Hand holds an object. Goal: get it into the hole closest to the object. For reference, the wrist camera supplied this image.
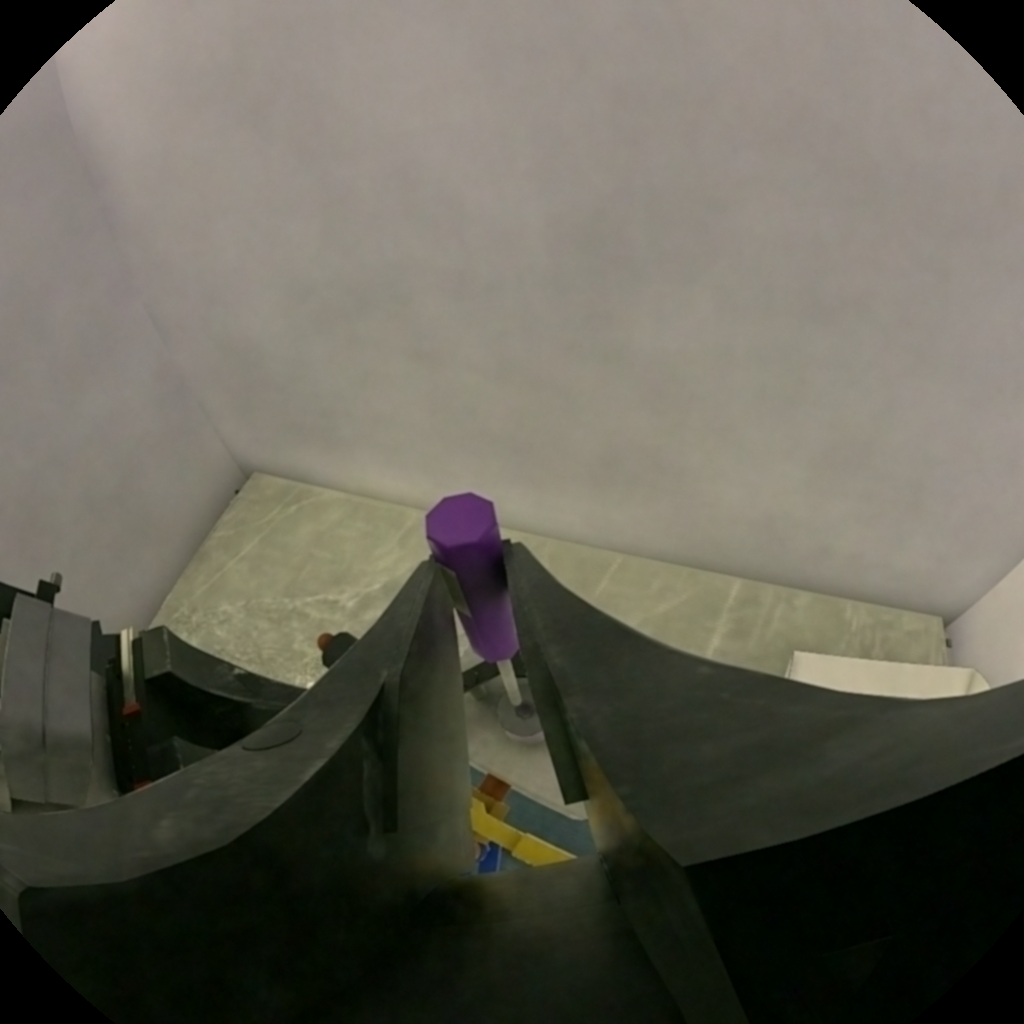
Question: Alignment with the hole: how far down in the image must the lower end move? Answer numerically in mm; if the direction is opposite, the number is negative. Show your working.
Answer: Lower end at (516, 703), hole at (524, 709)
Gap along the axis ≈ 8.4 mm
Pushed straight in, it lands at (518, 707)
Its miss has a component of 2.8 px up in the image
Scale that way ≈ 1.9 px/mm
Offset = 2.8 / 1.9 = 1.5 mm
Final answer: 1.5

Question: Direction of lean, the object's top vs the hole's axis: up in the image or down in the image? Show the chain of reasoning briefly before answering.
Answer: Lower end at (516, 703)
50 mm back along its center line: (504, 663)
If it were straight, that would be at (505, 670)
The difference has a component of 7.3 px up in the image
At about 2.43 px/mm, that's 7.3 / 2.43 = 3.0 mm
Its top leans asin(3.0 / 50) = 3° that way, so its lower end points down in the image
Final answer: up

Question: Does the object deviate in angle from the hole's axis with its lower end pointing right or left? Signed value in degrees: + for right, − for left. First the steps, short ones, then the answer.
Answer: Lower end at (516, 703)
50 mm back along its center line: (504, 663)
If it were straight, that would be at (505, 670)
The difference has a component of 1.2 px left
At about 2.61 px/mm, that's 1.2 / 2.61 = 0.5 mm
Its top leans asin(0.5 / 50) = 1° that way, so its lower end points right
Final answer: 1

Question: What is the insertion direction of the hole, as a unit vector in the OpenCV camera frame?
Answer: [0.10, 0.63, 0.77]

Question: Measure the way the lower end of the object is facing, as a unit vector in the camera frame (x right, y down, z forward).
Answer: [0.11, 0.67, 0.73]

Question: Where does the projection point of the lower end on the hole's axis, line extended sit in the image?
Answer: (523, 705)
